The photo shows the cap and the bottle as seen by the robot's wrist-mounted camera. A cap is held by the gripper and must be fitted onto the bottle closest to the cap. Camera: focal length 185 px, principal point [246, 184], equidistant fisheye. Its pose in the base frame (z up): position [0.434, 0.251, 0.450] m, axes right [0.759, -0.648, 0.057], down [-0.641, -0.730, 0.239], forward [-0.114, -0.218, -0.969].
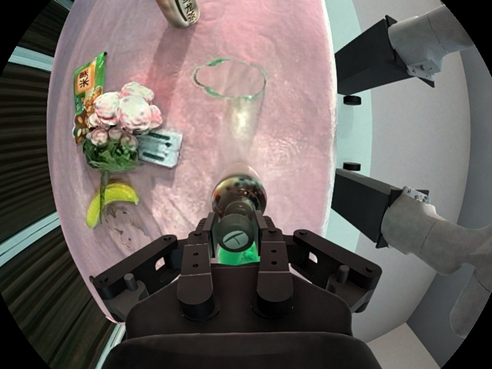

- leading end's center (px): [235, 228]
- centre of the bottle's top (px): [238, 218]
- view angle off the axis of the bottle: 24°
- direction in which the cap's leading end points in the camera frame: [-0.06, -0.38, 0.92]
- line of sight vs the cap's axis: 36°
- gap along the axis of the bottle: 13 mm
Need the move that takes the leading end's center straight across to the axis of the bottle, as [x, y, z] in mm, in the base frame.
[4.2, 0.3, 0.0]
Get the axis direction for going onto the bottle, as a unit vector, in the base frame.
[0.00, 0.00, -1.00]
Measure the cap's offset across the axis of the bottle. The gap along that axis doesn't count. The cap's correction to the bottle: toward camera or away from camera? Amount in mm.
Toward camera, 3 mm.
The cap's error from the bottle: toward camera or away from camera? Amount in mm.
Away from camera, 3 mm.
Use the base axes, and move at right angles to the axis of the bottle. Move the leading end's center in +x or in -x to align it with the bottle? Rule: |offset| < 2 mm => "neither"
+x
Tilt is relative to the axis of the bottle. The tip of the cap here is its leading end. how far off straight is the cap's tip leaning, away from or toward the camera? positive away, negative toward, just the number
-9°
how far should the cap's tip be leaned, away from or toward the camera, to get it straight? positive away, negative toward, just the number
+9°
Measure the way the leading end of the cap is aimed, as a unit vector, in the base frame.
[0.09, 0.12, -0.99]
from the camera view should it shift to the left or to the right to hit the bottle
to the right
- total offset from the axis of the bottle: 4 mm
